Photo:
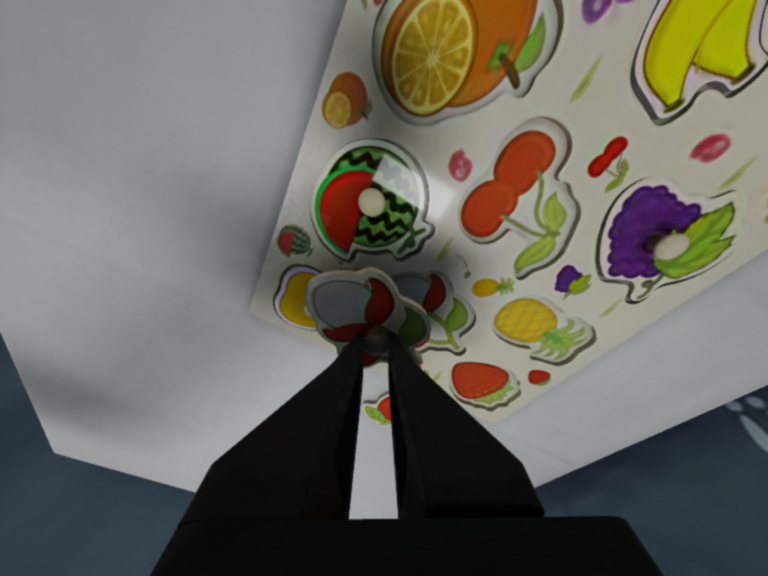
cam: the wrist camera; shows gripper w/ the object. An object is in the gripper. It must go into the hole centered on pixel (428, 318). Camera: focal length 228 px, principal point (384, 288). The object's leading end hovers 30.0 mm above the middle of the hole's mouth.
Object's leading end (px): (373, 324)
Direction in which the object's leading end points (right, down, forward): [-0.01, -0.57, 0.82]
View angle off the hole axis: 37°
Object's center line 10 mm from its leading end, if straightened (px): (371, 337)
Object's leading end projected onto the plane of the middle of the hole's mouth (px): (378, 294)
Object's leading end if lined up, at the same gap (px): (434, 351)
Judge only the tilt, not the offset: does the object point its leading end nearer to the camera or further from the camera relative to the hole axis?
Nearer
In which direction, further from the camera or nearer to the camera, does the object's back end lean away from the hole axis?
Further
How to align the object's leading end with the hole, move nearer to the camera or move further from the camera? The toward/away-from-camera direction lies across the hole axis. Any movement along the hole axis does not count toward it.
Further
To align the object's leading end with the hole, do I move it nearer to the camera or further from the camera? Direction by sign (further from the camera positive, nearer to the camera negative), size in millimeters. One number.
+18.7
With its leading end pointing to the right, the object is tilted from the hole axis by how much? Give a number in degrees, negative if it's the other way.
-4
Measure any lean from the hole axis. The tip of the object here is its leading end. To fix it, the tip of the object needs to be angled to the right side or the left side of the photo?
It needs to be angled to the right side.
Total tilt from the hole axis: 7°
